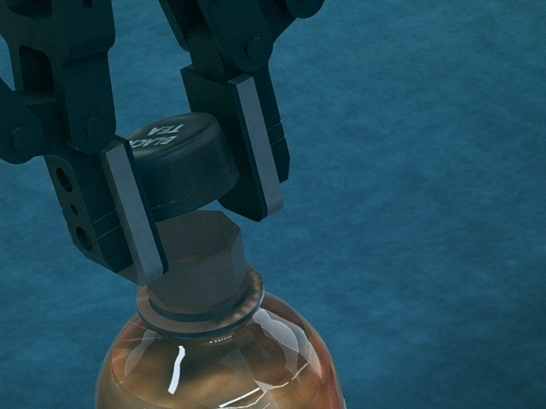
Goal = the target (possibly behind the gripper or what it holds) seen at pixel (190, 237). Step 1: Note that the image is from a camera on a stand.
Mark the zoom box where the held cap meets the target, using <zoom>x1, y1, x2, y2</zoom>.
<zoom>60, 80, 290, 310</zoom>
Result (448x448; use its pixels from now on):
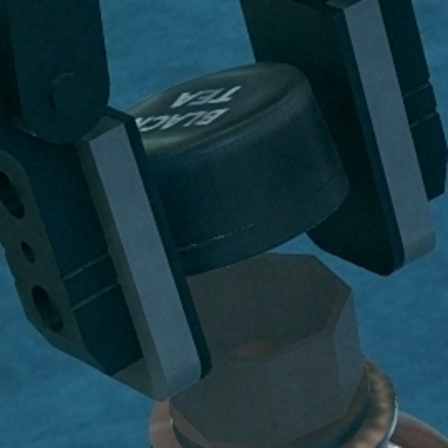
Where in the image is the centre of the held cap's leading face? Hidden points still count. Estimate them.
(236, 226)
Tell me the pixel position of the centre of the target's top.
(254, 306)
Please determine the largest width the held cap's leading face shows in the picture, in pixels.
241 px
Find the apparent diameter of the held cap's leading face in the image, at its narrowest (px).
70 px
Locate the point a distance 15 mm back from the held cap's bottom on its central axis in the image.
(194, 117)
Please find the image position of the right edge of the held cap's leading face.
(350, 185)
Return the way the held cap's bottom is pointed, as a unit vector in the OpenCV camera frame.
[0.33, 0.89, 0.31]
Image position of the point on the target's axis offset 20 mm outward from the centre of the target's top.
(232, 175)
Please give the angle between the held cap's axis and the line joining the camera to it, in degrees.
73 degrees
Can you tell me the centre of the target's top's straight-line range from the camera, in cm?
51.7 cm
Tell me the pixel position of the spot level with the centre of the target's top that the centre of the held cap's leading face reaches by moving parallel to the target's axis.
(249, 307)
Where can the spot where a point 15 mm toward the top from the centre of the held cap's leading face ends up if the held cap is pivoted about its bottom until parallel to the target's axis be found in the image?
(219, 125)
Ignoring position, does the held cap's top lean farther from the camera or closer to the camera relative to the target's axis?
farther
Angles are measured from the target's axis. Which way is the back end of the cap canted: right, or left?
It's canted left.
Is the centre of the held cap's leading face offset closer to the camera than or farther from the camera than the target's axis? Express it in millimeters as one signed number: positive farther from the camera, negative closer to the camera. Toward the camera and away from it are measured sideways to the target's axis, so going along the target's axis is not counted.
-0.2
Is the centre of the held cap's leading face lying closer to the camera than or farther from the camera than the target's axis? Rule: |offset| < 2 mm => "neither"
neither
